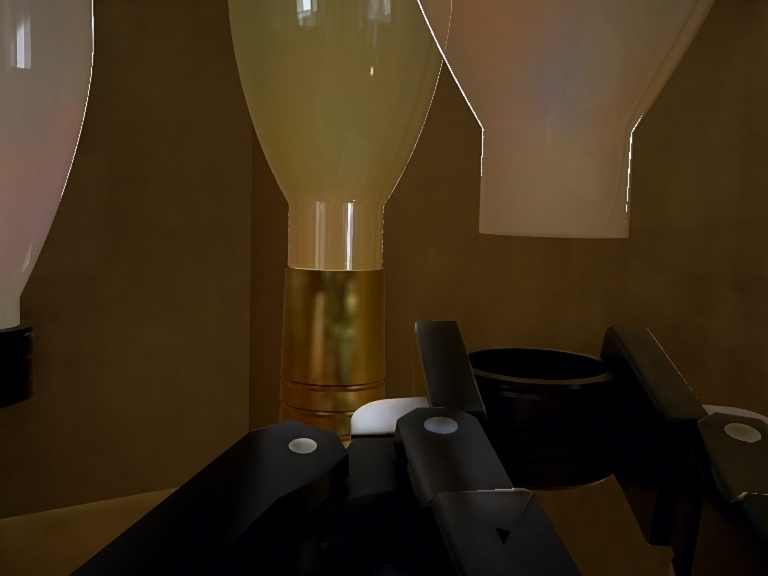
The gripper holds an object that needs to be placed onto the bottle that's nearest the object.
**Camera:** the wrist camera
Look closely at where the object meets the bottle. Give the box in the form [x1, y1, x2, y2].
[380, 160, 690, 470]
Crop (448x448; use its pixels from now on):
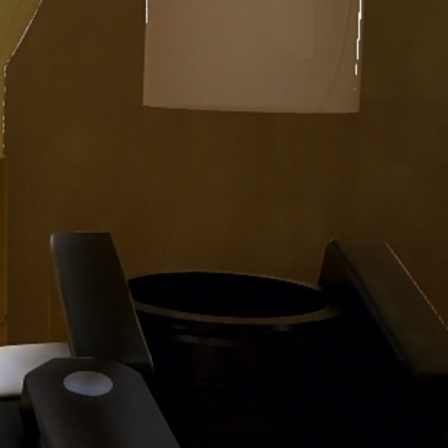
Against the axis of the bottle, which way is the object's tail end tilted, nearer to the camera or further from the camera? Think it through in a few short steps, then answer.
Leading end at (223,293)
10 mm back along its center line: (219,373)
If it were straight, that would be at (220,374)
The difference has a component of 0.7 px further from the camera
At about 1.88 px/mm, that's 0.7 / 1.88 = 0.4 mm
Its tail end leans asin(0.4 / 10) = 2° that way, so its leading end points nearer to the camera
So: Further
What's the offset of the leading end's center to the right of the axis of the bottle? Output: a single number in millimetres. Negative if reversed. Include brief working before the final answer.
Leading end at (223,293), bottle at (249,107)
Gap along the axis ≈ 22.5 mm
Pushed straight on, it lands at (231,106)
Its miss has a component of 17.7 px to the left
Scale that way ≈ 8.56 px/mm
Offset = 17.7 / 8.56 = 2.1 mm
So: -2.1
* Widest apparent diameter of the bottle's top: 214 px
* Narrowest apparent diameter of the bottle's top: 8 px
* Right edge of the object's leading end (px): (349,301)
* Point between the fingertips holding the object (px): (210,309)
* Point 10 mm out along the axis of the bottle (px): (245,192)
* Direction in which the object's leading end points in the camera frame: [0.03, -0.99, -0.14]
